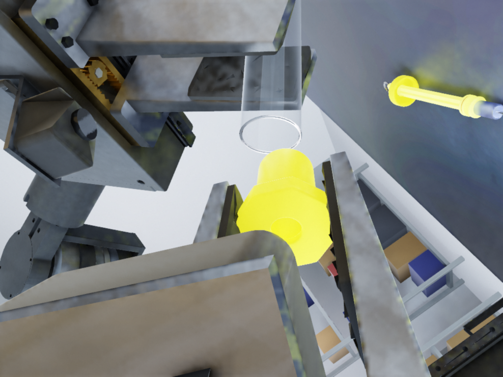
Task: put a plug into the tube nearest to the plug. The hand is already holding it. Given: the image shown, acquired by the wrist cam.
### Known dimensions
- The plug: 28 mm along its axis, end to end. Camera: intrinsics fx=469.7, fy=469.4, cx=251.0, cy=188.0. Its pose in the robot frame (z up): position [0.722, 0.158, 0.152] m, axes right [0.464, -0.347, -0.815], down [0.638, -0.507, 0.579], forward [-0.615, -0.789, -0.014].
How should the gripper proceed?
Swing the plug's back end 28° away from the camera, pivoting on its leading end. Move the plug 5 mm left and 2 mm toward the camera. Then slide it straight in.
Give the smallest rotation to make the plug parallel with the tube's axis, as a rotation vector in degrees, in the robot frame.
[14, -9, -22]
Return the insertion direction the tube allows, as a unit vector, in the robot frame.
[-0.84, 0.02, -0.55]
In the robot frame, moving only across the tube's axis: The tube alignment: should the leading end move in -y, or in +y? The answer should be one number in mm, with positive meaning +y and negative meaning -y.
3
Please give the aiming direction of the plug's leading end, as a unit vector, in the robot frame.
[-0.83, -0.42, -0.37]
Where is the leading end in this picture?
(285, 172)
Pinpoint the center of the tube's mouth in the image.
(270, 136)
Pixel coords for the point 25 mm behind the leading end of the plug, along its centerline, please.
(286, 222)
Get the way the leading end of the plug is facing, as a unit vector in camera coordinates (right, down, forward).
[0.06, -0.53, 0.85]
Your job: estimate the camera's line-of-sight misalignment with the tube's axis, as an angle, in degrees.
53°
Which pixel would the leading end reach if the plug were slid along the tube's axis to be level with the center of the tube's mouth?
(286, 140)
